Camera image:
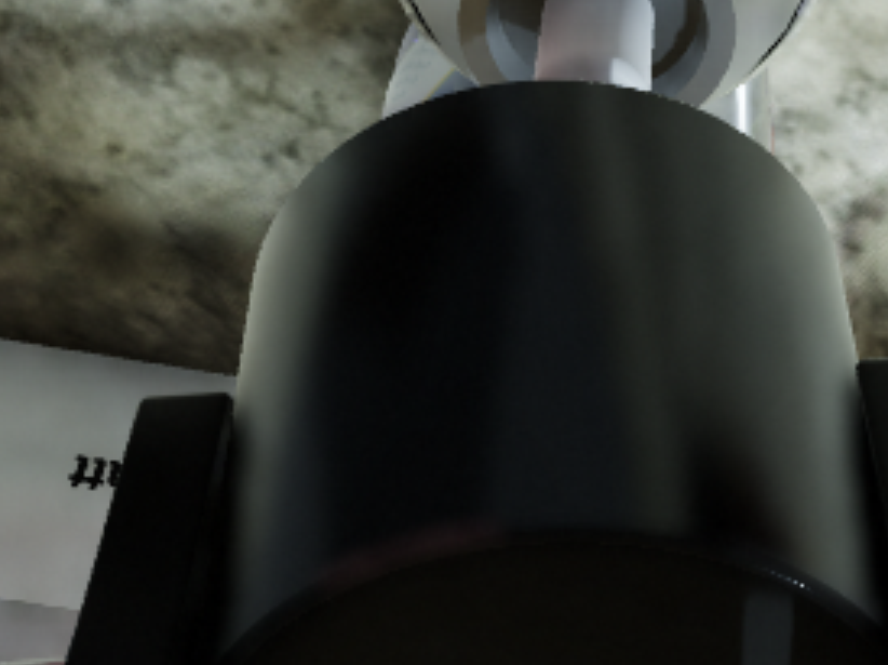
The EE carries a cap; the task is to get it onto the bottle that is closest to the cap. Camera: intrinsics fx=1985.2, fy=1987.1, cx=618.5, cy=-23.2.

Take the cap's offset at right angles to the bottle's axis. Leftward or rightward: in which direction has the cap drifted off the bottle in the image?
Leftward
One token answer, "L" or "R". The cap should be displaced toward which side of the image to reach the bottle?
R
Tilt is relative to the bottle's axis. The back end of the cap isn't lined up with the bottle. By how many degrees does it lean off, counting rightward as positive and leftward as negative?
+5°
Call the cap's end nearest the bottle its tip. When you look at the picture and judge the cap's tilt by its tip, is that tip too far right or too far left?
The tip is too far left.
